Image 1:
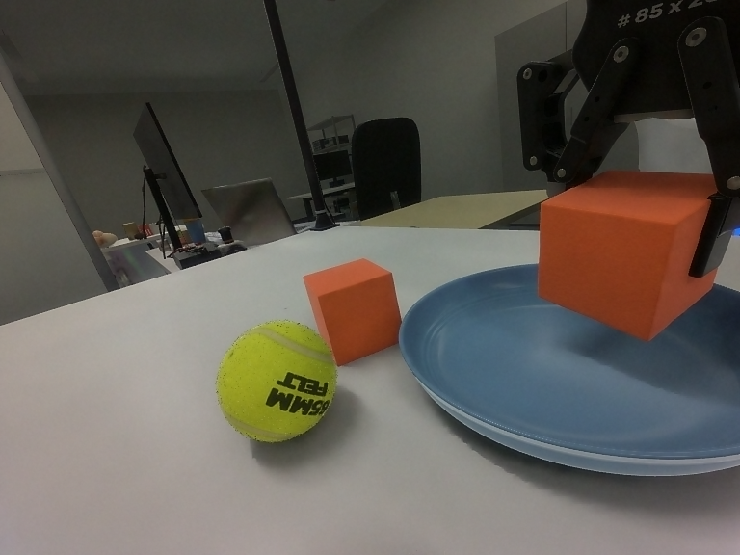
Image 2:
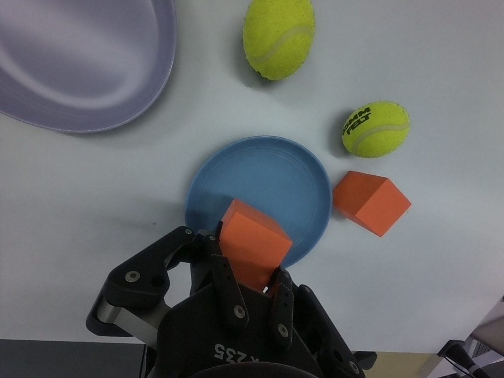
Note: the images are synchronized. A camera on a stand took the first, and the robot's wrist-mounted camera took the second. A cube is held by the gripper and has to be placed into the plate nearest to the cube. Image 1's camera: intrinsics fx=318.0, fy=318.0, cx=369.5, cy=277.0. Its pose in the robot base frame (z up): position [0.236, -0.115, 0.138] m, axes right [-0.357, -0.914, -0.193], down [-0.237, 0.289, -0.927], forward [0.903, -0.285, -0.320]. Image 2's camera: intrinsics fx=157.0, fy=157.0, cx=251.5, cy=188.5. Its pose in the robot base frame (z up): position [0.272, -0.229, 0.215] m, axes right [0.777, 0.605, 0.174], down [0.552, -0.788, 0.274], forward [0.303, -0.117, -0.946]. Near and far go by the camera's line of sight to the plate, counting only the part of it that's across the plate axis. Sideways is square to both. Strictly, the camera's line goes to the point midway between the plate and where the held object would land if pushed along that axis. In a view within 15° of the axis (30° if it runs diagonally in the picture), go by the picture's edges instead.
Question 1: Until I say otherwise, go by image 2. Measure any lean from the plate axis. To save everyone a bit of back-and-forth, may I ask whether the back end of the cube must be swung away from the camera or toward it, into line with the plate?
Away
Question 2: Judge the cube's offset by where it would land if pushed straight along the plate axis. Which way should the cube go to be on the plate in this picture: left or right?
right
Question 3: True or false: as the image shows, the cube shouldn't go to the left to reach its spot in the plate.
True
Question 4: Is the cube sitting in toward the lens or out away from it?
out
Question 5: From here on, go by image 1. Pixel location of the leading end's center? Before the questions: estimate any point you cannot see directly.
(617,293)
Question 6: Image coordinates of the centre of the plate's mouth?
(558,316)
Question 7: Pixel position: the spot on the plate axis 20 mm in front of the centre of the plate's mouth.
(558,286)
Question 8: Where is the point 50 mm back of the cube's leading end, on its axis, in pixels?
(630,213)
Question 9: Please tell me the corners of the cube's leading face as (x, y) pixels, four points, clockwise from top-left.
(536,297), (596,258), (712,289), (647,343)
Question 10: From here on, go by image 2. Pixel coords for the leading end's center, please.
(242,229)
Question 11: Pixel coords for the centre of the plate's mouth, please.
(264,214)
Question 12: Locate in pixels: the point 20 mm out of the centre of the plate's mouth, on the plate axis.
(268,222)
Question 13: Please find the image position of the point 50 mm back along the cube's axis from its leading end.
(246,249)
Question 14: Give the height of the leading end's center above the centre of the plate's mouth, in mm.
10.9 mm
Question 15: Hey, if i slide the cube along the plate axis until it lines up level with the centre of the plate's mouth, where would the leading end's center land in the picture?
(242,225)
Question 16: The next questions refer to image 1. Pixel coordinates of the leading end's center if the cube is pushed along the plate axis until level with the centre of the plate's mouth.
(616,309)
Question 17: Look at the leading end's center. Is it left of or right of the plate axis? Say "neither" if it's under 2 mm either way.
Right
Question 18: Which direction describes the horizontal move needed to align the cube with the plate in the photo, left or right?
Left
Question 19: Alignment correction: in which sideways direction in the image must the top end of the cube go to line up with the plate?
Left
